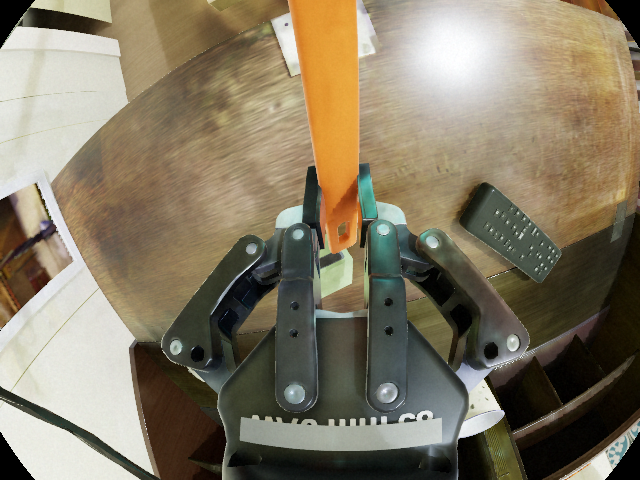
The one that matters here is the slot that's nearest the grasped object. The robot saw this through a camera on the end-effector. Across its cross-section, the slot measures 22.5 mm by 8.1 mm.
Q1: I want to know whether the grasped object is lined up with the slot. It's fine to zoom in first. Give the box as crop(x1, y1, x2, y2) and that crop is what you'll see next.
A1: crop(260, 140, 420, 300)
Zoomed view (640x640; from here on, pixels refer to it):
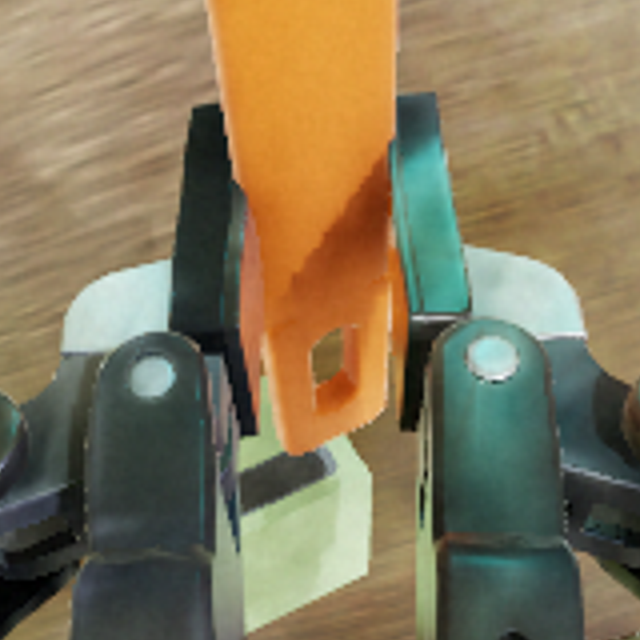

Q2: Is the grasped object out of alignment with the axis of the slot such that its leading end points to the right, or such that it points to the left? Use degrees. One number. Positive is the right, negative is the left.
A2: 1

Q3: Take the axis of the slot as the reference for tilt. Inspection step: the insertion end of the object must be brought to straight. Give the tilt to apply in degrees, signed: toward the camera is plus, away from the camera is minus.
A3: 9°
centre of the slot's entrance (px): [270, 480]
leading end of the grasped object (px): [331, 426]
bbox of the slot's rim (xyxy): [211, 441, 330, 520]
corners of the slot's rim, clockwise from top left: [211, 488], [311, 441], [330, 472], [228, 520]
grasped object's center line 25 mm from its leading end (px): [327, 364]
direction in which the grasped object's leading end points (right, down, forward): [0.11, 0.42, 0.90]
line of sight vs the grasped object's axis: 23°
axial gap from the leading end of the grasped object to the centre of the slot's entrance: 18.8 mm
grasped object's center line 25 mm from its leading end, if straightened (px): [328, 344]
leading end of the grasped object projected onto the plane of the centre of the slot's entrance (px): [333, 476]
